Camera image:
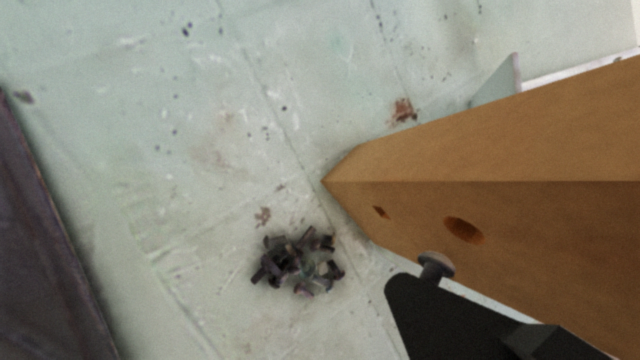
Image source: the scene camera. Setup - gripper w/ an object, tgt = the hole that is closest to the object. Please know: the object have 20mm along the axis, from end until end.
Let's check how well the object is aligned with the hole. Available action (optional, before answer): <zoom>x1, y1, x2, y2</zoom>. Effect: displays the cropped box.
<zoom>400, 170, 530, 300</zoom>
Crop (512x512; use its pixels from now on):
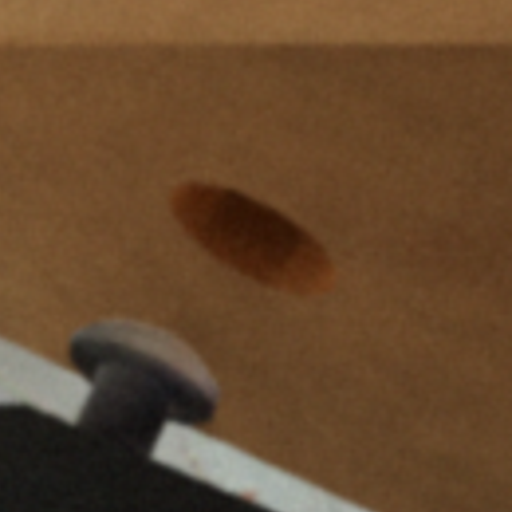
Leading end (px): [152, 348]
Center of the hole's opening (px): [248, 239]
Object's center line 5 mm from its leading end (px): [122, 411]
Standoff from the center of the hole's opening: 12 mm
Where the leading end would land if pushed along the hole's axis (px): [254, 217]
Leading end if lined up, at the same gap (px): [149, 365]
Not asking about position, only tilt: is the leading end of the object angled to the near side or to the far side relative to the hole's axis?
Far side
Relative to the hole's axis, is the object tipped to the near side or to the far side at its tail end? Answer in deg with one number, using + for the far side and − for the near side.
-8
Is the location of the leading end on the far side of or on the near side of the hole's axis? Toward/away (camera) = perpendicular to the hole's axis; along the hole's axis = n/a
Near side
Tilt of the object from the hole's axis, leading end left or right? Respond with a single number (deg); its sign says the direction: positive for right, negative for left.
-10
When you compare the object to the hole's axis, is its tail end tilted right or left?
Right
